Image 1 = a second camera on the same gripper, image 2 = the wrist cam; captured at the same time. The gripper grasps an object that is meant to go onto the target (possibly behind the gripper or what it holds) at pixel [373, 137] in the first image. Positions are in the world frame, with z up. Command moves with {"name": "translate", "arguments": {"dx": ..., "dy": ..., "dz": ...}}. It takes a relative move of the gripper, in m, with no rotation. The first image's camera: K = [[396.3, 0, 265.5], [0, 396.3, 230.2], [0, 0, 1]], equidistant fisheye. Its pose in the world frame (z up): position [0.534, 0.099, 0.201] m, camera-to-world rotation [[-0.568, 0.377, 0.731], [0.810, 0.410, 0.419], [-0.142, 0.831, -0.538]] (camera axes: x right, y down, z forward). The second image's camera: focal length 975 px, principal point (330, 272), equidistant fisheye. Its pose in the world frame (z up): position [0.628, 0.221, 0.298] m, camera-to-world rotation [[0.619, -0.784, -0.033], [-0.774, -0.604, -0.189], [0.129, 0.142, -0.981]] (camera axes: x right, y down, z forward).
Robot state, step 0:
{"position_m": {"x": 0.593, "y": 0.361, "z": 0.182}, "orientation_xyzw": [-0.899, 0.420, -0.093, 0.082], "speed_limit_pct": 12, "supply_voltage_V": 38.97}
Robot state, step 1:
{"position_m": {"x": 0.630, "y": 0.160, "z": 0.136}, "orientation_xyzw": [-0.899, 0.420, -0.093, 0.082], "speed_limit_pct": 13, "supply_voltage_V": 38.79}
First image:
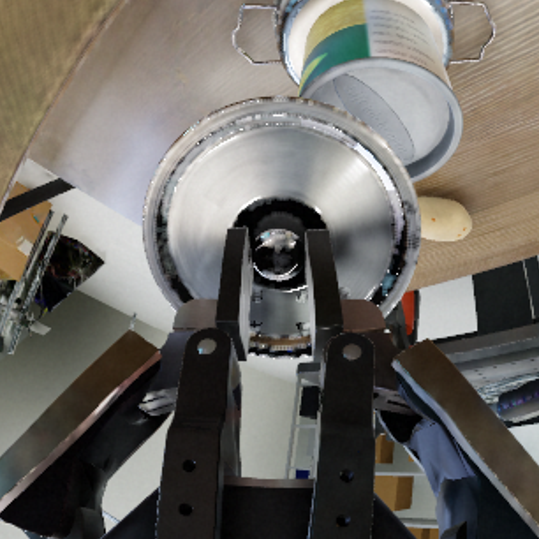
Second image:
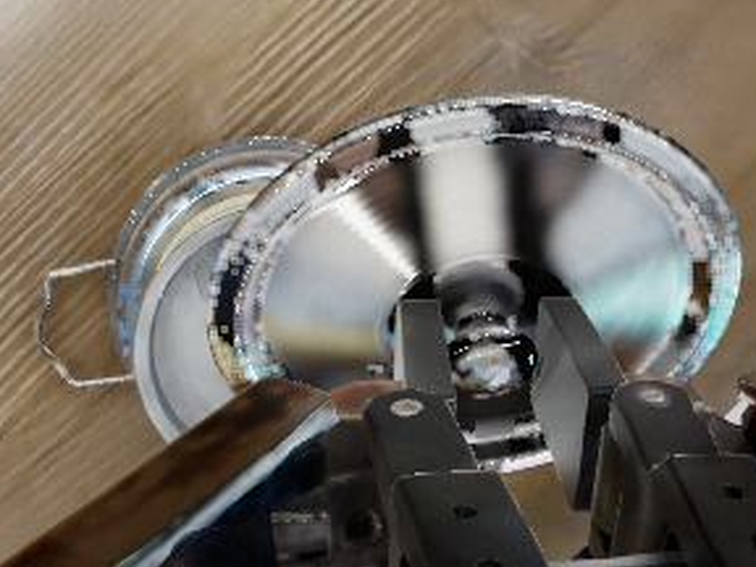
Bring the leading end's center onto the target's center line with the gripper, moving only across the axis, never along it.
{"name": "translate", "arguments": {"dx": -0.031, "dy": 0.016, "dz": 0.000}}
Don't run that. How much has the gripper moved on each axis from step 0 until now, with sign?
{"x": 0.037, "y": -0.201, "z": -0.046}
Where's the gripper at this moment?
{"x": 0.630, "y": 0.160, "z": 0.136}
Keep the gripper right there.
{"name": "translate", "arguments": {"dx": 0.000, "dy": 0.000, "dz": 0.000}}
